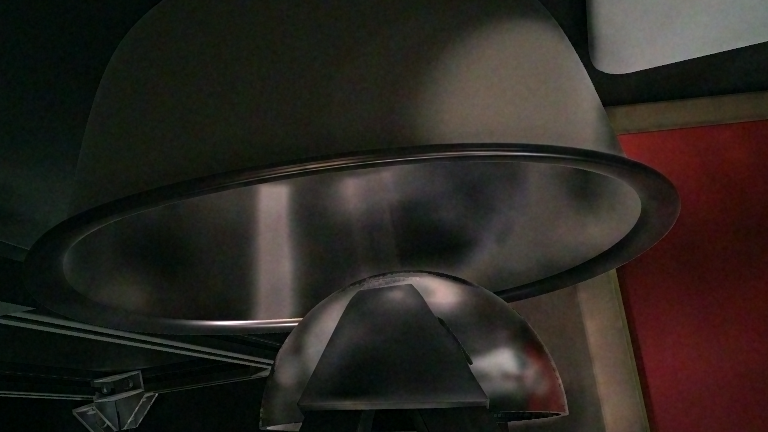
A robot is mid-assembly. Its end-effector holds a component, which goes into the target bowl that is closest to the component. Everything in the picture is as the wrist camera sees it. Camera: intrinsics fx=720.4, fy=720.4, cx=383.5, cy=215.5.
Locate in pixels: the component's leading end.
(405, 278)
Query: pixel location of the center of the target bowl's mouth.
(362, 272)
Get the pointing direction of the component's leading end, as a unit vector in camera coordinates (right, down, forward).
[-0.04, -0.95, 0.32]
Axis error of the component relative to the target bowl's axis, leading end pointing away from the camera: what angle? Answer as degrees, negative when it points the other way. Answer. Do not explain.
0.5
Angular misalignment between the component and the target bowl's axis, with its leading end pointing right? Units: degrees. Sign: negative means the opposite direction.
4.3
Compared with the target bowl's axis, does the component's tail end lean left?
Yes
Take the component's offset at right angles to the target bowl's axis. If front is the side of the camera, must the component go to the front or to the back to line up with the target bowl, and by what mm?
To the front, 5.1 mm.
